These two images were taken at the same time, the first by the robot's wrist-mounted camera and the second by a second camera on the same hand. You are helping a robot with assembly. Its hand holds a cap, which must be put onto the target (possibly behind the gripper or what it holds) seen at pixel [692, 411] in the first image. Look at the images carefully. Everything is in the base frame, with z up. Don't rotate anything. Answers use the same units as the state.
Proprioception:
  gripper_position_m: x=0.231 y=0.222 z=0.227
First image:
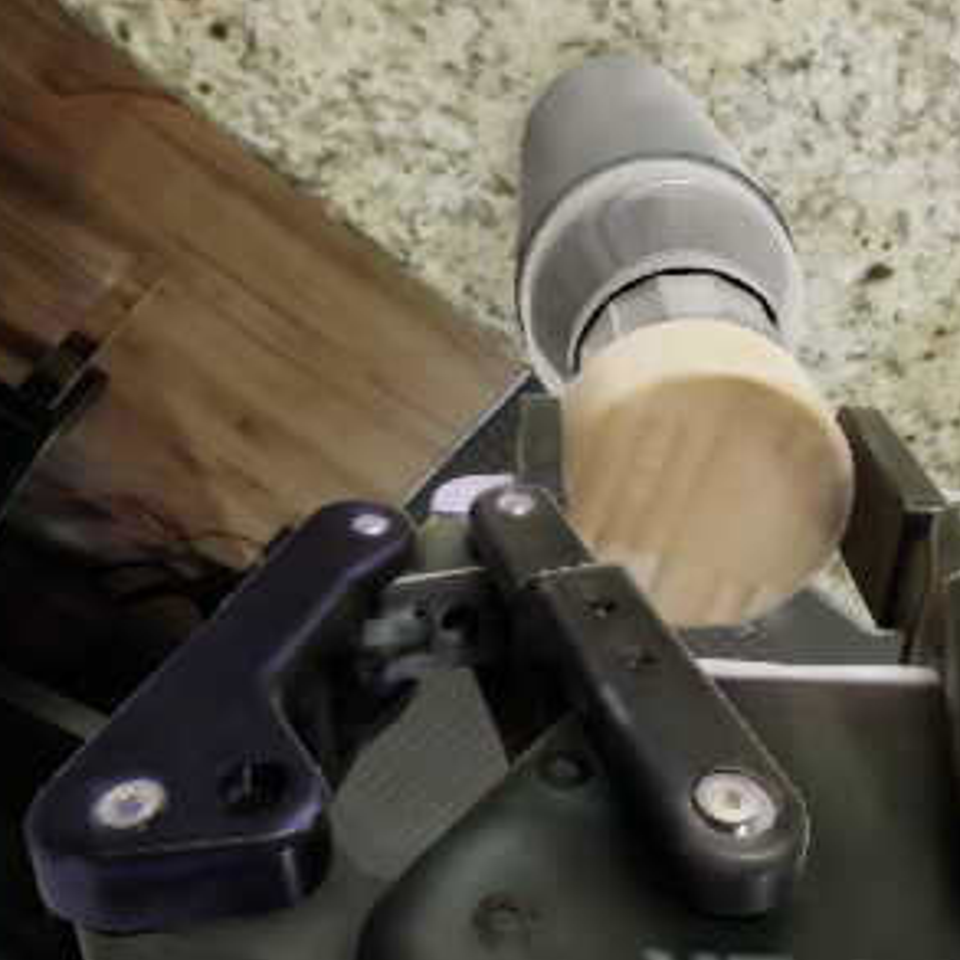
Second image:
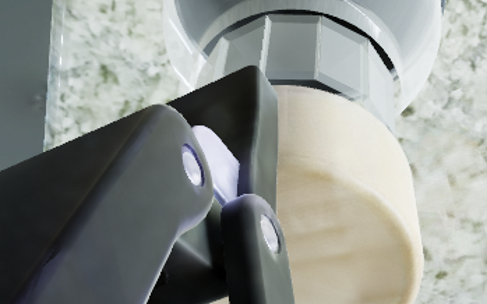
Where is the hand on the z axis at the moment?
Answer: 0.227
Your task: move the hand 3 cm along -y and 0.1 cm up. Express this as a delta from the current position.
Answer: x=0.000 y=-0.030 z=0.001
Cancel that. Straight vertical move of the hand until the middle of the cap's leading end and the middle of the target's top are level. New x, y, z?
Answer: x=0.231 y=0.222 z=0.212
